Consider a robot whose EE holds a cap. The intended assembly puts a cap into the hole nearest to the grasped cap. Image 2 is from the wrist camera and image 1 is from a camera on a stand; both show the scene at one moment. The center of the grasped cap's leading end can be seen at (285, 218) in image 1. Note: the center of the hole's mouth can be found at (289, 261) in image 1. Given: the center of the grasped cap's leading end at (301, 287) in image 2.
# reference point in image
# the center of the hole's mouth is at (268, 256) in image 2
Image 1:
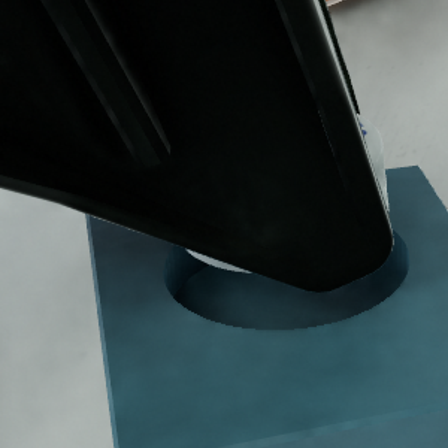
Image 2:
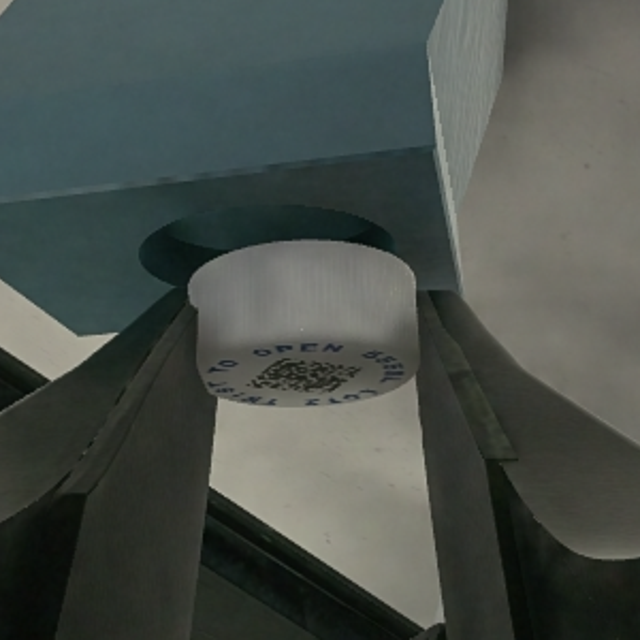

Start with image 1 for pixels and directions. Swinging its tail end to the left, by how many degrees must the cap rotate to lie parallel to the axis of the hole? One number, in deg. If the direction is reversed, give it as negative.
-2.9
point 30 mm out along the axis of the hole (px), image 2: (273, 481)
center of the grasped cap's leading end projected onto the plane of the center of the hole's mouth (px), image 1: (286, 245)
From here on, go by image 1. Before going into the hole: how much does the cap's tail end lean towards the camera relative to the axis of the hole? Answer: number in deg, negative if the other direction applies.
0.0
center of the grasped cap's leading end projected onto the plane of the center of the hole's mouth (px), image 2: (300, 254)
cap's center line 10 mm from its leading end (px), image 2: (304, 358)
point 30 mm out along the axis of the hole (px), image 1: (280, 69)
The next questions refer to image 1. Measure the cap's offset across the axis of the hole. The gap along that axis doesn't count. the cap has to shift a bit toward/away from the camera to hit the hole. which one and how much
toward, 4 mm
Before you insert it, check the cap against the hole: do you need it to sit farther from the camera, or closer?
Closer
